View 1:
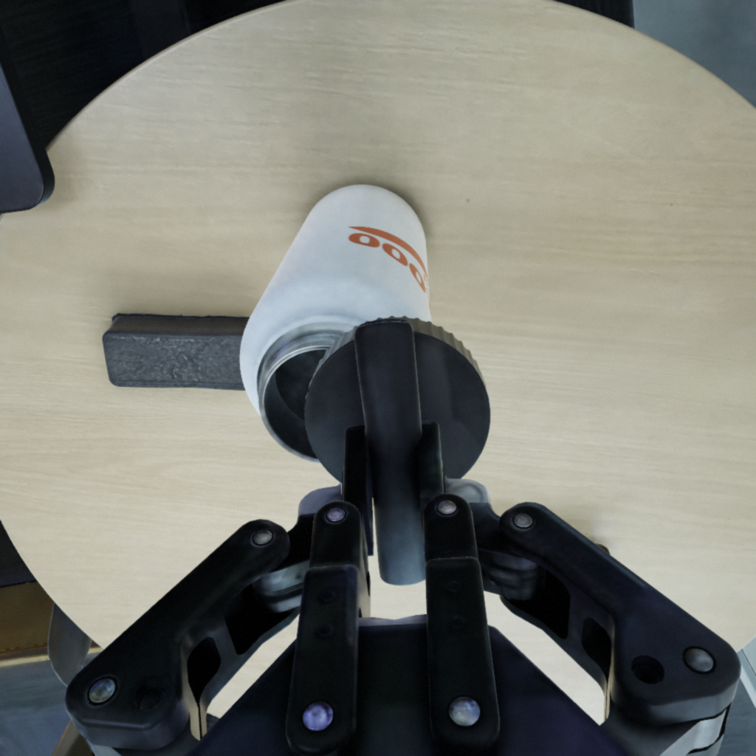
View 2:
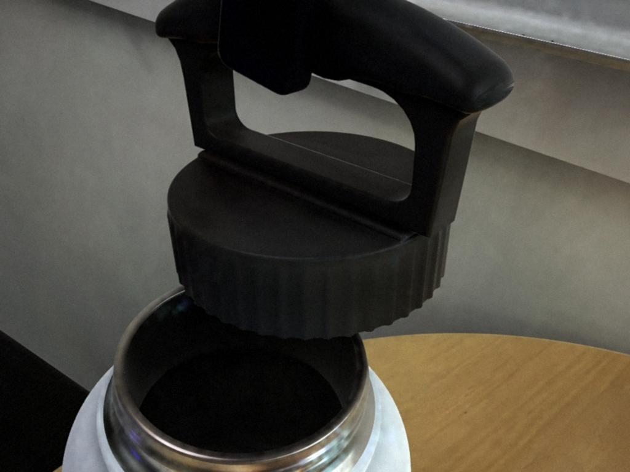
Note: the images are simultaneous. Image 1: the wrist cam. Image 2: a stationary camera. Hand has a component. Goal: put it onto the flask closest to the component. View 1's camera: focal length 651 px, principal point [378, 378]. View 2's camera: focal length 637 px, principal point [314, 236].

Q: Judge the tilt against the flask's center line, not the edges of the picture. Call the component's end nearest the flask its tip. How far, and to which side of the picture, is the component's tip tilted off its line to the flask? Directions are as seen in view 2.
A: 5.2° to the right
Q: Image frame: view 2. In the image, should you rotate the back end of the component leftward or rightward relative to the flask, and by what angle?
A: Rightward, 5.2°
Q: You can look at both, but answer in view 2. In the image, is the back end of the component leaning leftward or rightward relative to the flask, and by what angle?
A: Leftward, 5.2°
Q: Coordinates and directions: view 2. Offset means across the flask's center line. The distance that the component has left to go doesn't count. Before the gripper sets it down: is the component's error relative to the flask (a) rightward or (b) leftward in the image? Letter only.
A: a
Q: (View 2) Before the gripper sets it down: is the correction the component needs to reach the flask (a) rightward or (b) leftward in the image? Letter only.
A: b
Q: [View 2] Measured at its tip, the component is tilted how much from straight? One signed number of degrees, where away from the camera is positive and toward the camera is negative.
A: -5.8°
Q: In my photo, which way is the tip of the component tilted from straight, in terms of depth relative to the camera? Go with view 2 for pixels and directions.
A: Toward the camera
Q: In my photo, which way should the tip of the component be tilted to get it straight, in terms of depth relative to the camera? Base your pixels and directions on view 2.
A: Away from the camera
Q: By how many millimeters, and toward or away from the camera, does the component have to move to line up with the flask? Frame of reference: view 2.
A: 26.7 mm toward the camera.
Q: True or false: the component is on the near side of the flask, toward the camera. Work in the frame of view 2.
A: False
